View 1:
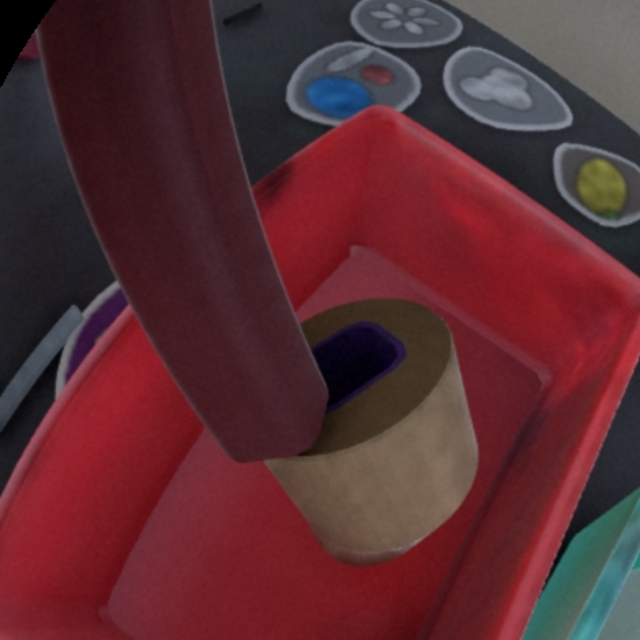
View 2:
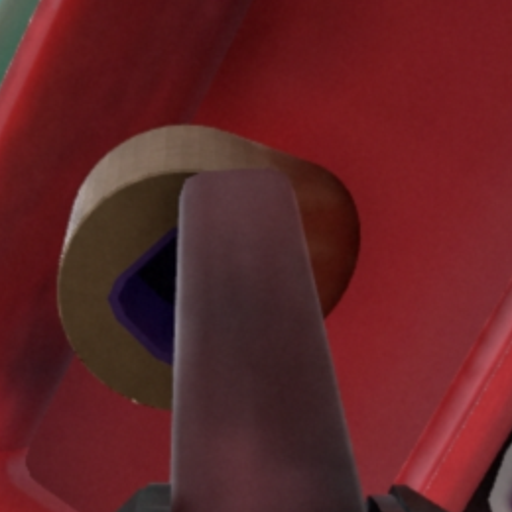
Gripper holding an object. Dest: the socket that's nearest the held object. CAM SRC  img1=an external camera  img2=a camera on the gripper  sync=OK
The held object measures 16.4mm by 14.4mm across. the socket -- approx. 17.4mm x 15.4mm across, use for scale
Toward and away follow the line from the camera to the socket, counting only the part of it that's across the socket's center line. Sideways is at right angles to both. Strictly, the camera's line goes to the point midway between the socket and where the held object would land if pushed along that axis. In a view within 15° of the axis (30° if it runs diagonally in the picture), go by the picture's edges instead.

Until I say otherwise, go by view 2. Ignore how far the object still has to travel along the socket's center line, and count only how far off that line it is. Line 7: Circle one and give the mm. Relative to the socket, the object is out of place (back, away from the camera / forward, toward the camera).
Forward, toward the camera, 11.7 mm
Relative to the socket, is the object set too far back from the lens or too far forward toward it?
Too far forward toward the lens, 11.7 mm.
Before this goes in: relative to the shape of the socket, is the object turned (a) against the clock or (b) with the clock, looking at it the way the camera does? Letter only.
b
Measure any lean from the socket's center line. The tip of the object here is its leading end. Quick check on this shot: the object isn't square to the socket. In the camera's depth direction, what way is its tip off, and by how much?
Away from the camera, 2°
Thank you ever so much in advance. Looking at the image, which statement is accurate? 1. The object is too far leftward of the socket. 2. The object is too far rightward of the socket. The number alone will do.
2
